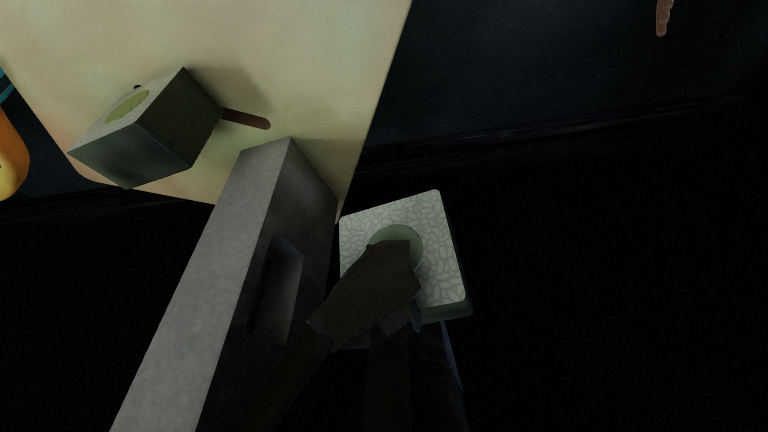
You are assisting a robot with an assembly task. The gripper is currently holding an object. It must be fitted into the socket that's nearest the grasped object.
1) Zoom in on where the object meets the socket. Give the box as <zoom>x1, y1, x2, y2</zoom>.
<zoom>200, 62, 570, 432</zoom>
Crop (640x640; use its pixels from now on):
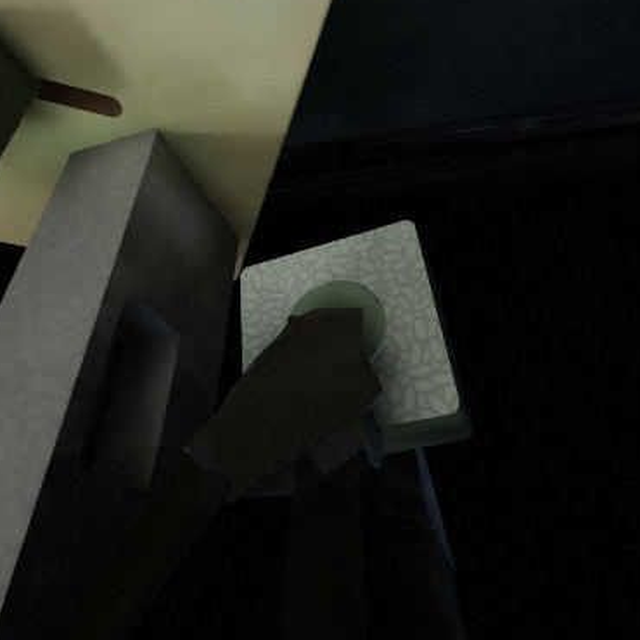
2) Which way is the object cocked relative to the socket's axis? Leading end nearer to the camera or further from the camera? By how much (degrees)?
1° nearer
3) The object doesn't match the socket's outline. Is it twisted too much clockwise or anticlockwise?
anticlockwise
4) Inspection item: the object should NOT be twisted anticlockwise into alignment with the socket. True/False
True
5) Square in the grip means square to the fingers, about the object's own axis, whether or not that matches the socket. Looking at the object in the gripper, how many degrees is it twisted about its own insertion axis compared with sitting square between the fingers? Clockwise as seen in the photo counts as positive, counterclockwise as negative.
-2°
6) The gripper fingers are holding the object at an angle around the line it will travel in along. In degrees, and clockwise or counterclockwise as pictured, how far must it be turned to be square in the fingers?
2 degrees, clockwise
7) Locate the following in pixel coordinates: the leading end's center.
(265, 369)
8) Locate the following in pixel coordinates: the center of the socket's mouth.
(137, 388)
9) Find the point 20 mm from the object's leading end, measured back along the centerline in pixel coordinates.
(357, 347)
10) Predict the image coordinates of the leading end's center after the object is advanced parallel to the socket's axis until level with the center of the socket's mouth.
(136, 387)
